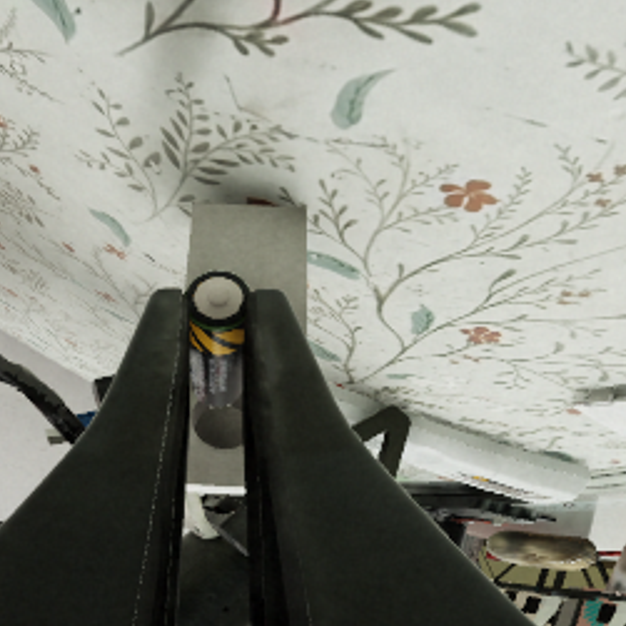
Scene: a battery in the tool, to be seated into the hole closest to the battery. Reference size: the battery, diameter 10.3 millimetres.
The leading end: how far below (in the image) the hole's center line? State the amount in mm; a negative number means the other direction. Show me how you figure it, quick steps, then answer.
Leading end at [217, 385], hole at [225, 418]
Gap along the axis ≈ 21.8 mm
Pushed straight in, it lands at [216, 402]
Its miss has a component of 15.6 px up in the image
Scale that way ≈ 3.94 px/mm
Offset = 15.6 / 3.94 = 4.0 mm
Answer: -4.0
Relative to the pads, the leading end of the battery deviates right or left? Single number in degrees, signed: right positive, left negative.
1
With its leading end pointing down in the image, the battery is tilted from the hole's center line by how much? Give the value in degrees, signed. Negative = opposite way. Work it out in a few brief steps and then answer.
Leading end at [217, 385]
30 mm back along its center line: [218, 330]
If it were straight, that would be at [219, 351]
The difference has a component of 21.0 px up in the image
At about 5.54 px/mm, that's 21.0 / 5.54 = 3.8 mm
Its tail end leans asin(3.8 / 30) = 7° that way, so its leading end points down in the image
Answer: 7
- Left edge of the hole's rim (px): [191, 418]
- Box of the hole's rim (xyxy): [192, 387, 258, 449]
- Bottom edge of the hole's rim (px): [225, 449]
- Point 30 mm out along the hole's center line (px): [228, 396]
